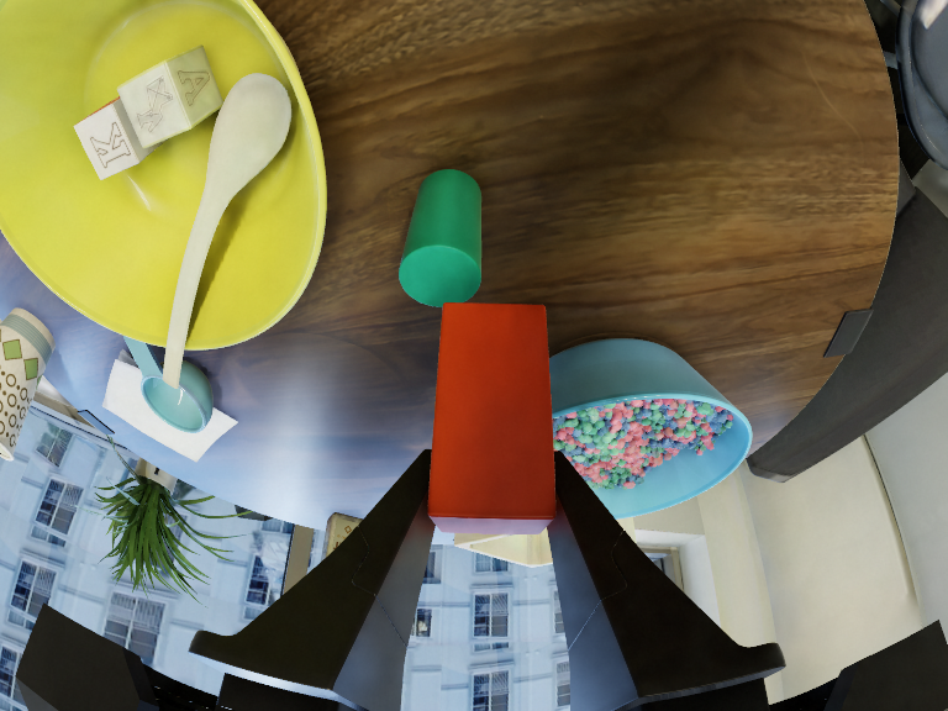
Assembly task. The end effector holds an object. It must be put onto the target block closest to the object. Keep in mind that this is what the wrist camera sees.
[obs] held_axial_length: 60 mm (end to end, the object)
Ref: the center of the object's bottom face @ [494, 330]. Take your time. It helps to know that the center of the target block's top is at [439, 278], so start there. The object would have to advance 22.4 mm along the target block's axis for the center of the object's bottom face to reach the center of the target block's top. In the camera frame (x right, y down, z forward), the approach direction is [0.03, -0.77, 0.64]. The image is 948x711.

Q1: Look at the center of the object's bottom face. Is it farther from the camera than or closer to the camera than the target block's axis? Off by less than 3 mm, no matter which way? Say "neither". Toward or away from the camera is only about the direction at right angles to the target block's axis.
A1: neither
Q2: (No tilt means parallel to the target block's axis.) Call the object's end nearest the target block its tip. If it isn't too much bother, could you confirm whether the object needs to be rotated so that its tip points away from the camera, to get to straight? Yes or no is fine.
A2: Yes
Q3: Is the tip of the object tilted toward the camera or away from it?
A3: toward
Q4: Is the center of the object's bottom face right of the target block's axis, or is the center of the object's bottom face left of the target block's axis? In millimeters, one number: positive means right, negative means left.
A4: +18.7
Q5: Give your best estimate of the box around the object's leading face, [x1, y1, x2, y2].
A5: [442, 301, 545, 354]
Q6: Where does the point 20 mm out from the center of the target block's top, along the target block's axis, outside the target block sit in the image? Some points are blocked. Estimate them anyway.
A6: [434, 320]
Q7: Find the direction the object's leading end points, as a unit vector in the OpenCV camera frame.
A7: [0.03, -0.87, 0.49]
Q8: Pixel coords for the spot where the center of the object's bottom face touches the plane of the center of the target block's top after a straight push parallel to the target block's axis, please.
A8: [493, 282]
